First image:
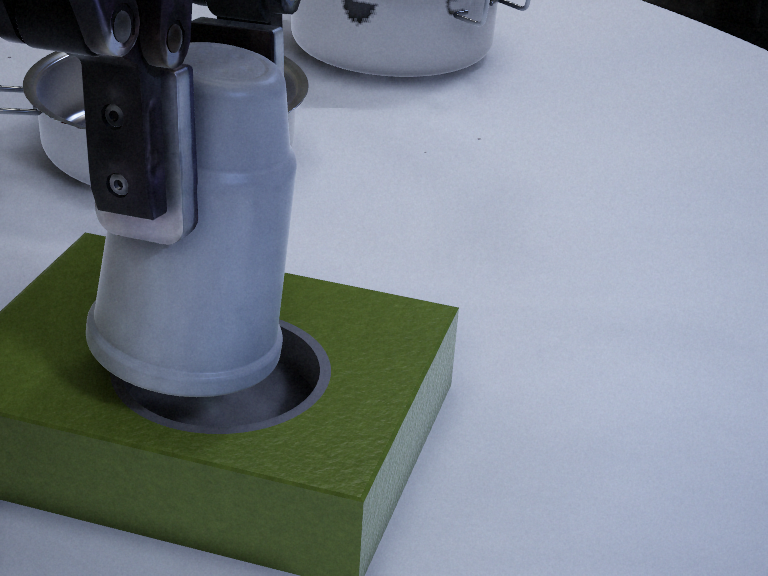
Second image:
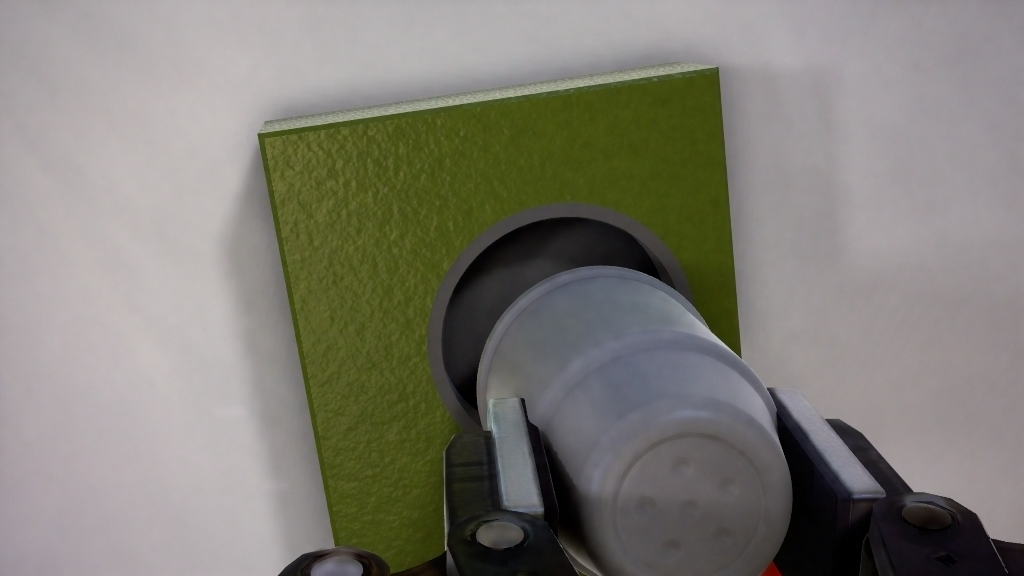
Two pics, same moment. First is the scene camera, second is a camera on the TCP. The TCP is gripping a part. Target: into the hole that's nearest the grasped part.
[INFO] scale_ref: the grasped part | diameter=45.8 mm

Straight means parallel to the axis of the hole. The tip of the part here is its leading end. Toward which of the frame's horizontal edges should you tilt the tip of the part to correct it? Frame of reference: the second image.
Toward the top edge
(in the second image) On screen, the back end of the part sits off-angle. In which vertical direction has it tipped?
Up
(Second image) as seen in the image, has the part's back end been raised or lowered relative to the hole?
it's been raised.
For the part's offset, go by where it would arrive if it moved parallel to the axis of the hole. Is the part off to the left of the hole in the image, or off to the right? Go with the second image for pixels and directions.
It's off to the right.
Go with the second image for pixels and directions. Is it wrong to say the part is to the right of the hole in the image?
No
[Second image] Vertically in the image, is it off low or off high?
Low
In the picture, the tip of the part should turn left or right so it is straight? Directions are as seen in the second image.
left
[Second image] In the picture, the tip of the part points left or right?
right
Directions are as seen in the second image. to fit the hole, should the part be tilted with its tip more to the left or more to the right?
left
